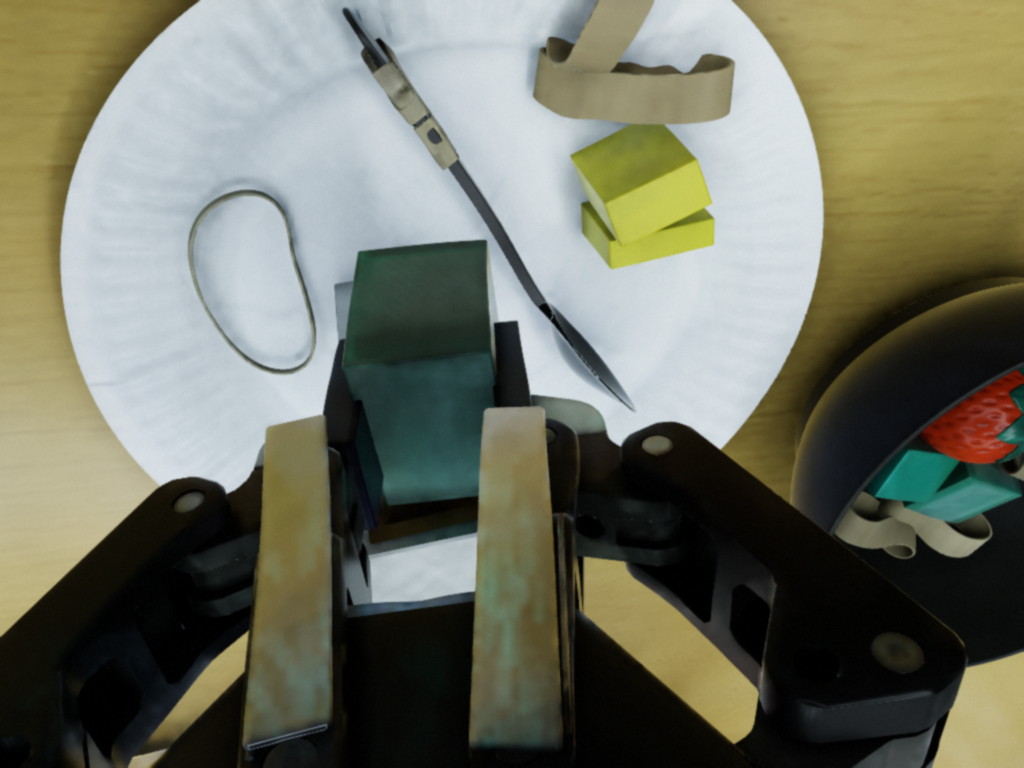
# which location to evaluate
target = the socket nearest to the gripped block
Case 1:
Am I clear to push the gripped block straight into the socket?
No. Tilt the gripped block's tail end 4 degrees further from the camera, pivoting on its leading end. Turn it 10 degrees anticlockwise, as seen from its tail end. Shift the gripped block 3 mm to the left. Then slide it straight in.
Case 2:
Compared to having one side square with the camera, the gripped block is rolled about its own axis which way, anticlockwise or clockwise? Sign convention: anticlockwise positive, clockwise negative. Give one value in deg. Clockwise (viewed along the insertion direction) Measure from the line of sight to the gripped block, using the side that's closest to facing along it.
-10
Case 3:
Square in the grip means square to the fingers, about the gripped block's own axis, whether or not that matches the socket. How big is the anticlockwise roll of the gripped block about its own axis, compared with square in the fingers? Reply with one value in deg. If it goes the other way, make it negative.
-2
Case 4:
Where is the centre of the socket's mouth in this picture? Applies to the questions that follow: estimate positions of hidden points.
(436, 452)
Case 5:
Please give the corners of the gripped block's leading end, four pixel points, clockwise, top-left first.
(395, 389), (506, 378), (512, 496), (385, 509)
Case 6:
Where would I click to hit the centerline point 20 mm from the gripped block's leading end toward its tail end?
(435, 373)
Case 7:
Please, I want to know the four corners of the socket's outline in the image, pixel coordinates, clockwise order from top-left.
(369, 412), (483, 390), (513, 497), (382, 525)
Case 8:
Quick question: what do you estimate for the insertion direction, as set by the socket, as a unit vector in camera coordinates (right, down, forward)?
[0.09, 0.78, 0.62]
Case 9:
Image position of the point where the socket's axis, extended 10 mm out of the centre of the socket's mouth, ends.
(430, 419)
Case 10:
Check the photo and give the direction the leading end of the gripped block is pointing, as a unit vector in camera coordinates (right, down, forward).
[0.10, 0.74, 0.67]
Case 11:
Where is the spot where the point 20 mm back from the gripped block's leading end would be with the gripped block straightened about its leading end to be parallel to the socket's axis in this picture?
(437, 369)
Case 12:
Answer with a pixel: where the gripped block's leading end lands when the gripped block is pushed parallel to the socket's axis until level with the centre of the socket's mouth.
(451, 449)
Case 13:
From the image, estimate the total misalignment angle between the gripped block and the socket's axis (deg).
4
